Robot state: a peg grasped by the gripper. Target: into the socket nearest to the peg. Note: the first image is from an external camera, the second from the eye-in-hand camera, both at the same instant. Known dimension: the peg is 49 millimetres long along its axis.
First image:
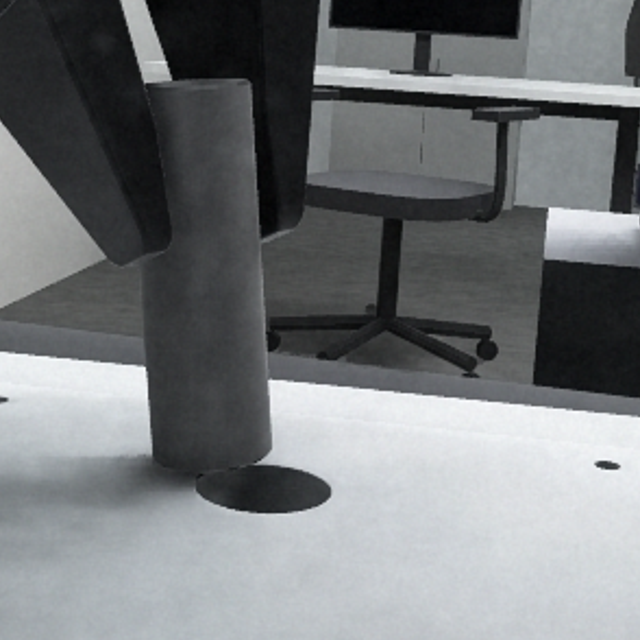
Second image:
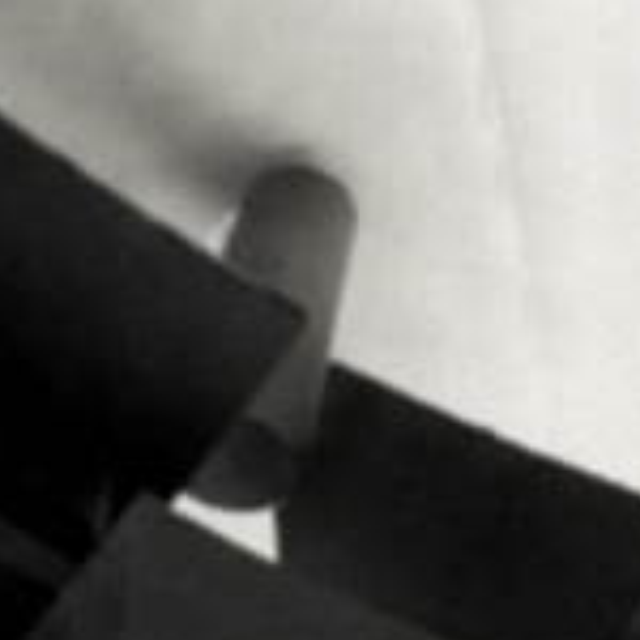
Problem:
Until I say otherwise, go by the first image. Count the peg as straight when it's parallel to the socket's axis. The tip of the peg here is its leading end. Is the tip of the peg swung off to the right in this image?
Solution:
Yes.
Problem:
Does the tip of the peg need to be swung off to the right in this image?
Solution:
No.
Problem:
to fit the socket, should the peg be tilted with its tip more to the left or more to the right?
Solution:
left
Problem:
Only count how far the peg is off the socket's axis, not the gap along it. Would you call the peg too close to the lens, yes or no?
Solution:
No
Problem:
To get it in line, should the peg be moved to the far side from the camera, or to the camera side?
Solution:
To the camera side, 8.0 mm.
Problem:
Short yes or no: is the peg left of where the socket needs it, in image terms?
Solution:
Yes
